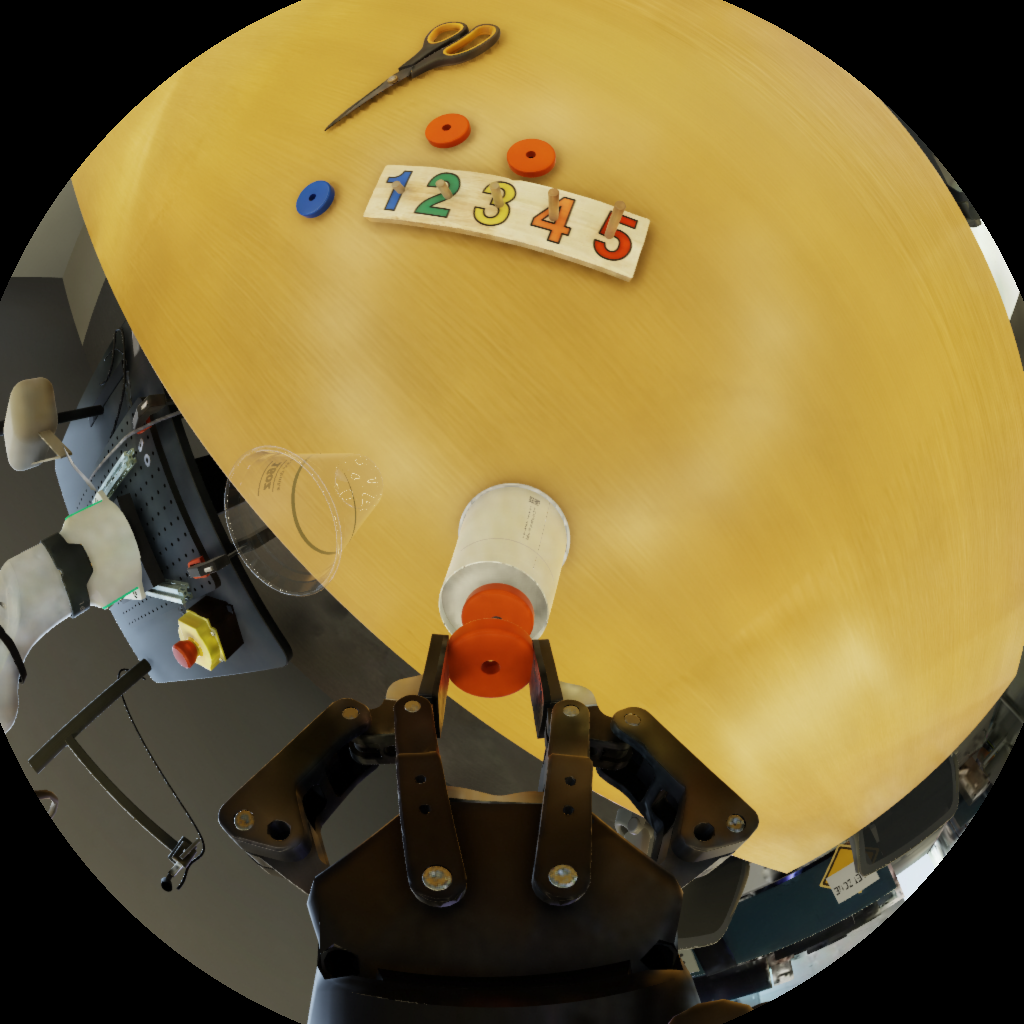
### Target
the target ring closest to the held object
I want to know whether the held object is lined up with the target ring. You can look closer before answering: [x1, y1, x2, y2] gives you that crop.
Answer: [410, 530, 590, 710]
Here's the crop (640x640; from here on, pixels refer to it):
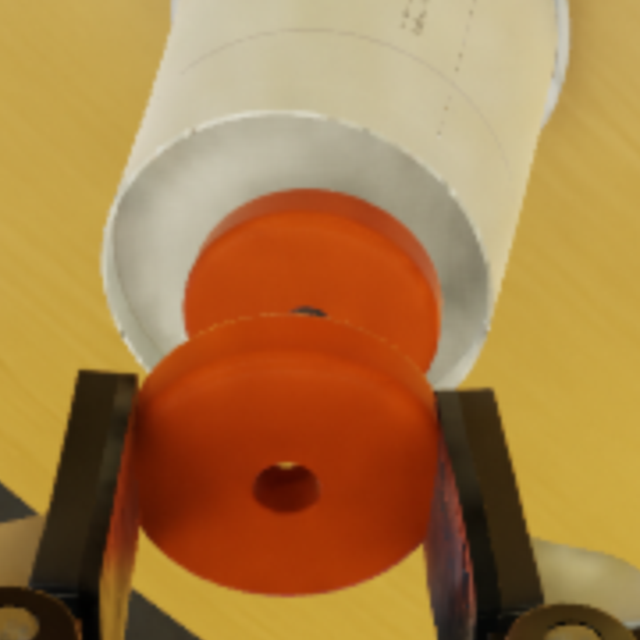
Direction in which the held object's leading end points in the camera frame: [-0.05, -0.31, 0.95]
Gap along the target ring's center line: 34.4 mm
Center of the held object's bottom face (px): (286, 436)
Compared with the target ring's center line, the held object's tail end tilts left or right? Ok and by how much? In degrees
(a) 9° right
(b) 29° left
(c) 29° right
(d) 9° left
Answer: a
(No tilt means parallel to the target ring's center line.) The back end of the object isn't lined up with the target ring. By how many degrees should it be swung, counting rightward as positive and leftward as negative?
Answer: -9°
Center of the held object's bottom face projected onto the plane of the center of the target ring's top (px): (324, 286)
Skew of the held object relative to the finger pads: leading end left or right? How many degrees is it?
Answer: 0°
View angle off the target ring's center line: 35°
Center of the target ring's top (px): (307, 330)
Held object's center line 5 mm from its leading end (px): (286, 463)
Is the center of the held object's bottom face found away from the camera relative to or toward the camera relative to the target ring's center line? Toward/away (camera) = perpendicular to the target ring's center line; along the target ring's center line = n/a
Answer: Toward
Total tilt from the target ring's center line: 9°
